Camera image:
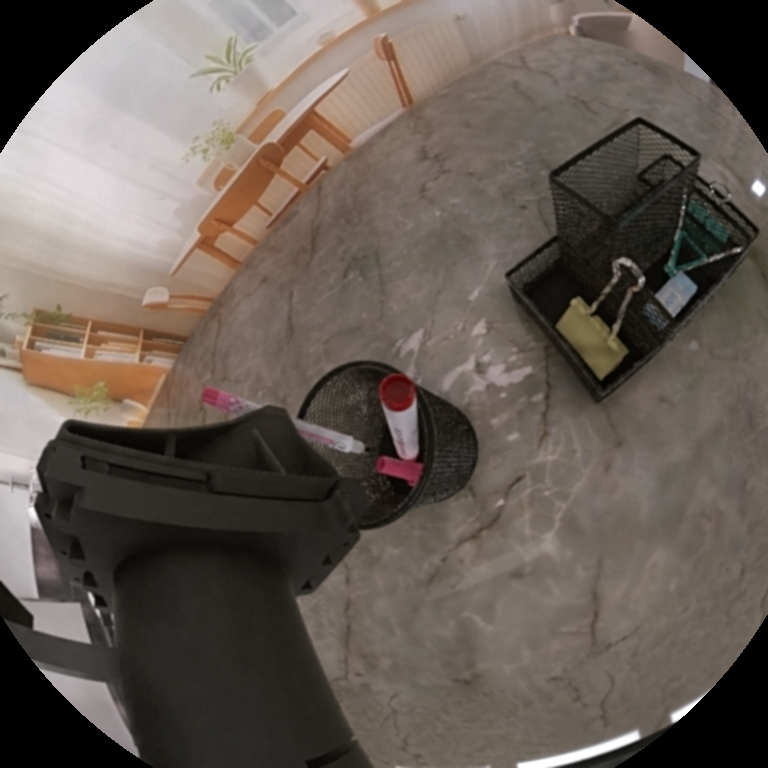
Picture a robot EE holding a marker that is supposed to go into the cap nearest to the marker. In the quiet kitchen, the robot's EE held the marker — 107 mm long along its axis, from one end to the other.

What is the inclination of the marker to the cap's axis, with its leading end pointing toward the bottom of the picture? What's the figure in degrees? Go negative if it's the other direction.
1
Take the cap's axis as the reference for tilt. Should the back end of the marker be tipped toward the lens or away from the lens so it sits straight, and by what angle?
Toward the lens, 2°
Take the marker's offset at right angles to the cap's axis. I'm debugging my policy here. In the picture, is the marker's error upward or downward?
Upward
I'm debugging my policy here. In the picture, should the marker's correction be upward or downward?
Downward
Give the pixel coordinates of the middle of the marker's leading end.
[370, 451]
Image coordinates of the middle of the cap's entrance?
[380, 464]
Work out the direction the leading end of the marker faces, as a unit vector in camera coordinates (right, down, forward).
[0.84, 0.35, 0.41]
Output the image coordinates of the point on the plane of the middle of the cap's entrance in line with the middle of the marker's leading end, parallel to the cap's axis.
[383, 454]
